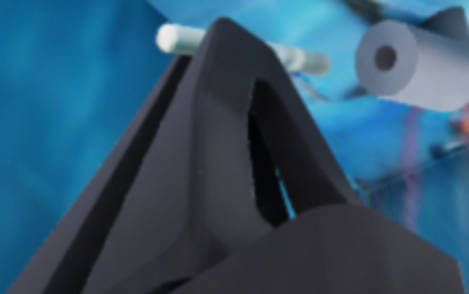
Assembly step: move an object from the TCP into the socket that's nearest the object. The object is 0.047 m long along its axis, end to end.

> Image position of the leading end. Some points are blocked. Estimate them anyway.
[322, 64]

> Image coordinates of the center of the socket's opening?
[385, 58]

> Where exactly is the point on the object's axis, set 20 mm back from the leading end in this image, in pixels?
[262, 54]

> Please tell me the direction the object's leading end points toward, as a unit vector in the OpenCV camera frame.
[0.63, 0.20, 0.75]

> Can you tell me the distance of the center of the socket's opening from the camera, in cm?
22.5 cm

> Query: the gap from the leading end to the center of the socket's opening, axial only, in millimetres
25

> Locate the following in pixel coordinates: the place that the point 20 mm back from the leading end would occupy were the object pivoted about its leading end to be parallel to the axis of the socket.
[260, 48]

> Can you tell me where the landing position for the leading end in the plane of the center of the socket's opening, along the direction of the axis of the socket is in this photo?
[389, 81]

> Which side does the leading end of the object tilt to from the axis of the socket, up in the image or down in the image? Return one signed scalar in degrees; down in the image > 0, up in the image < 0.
-3

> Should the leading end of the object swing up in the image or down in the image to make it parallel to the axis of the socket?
down

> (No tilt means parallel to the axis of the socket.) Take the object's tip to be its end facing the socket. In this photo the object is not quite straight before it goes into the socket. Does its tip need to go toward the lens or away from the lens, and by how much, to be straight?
Toward the lens, 3°

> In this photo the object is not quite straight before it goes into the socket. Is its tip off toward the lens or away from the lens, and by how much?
Away from the lens, 3°

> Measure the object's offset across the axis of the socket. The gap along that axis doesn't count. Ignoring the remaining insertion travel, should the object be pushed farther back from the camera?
Yes.

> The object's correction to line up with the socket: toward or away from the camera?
Away
